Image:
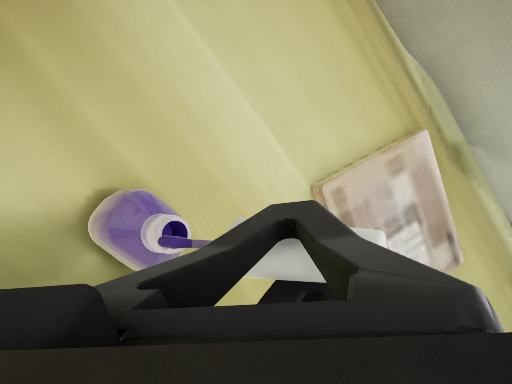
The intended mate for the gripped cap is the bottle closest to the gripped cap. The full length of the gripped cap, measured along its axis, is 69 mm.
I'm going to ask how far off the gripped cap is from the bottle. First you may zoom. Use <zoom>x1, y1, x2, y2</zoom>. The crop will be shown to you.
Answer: <zoom>100, 190, 210, 300</zoom>
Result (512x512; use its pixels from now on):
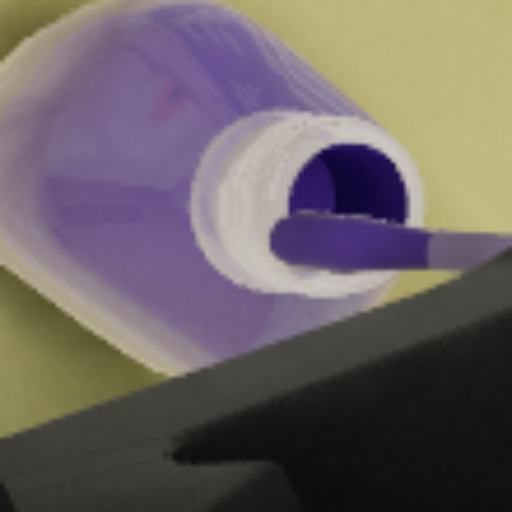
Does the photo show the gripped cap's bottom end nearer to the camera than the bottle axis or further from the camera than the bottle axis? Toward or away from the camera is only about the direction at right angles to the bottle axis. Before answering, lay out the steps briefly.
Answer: Leading end at [281, 238], bottle at [349, 208]
Gap along the axis ≈ 2.0 mm
Pushed straight in, it lands at [269, 237]
Its miss has a component of 75.2 px nearer to the camera
Scale that way ≈ 13.39 px/mm
Offset = 75.2 / 13.39 = 5.6 mm
=> Nearer
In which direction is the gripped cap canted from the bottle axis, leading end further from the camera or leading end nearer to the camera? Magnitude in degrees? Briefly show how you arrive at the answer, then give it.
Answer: If it were straight, the gripped cap would be seen about 23° from end-on
It's seen about 54° from end-on
Its rear end leans 54 - 23 = 31° further from the camera, so its leading end points nearer to the camera
=> 31 degrees nearer
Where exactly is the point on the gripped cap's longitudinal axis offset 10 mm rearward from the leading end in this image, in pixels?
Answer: [406, 248]
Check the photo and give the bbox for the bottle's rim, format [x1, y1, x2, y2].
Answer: [290, 144, 407, 272]
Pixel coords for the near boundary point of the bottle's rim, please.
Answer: [290, 200]
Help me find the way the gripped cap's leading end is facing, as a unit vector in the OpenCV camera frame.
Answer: [-0.91, -0.02, 0.41]
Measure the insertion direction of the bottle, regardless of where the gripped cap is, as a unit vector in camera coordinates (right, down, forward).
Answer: [-0.57, 0.03, 0.82]
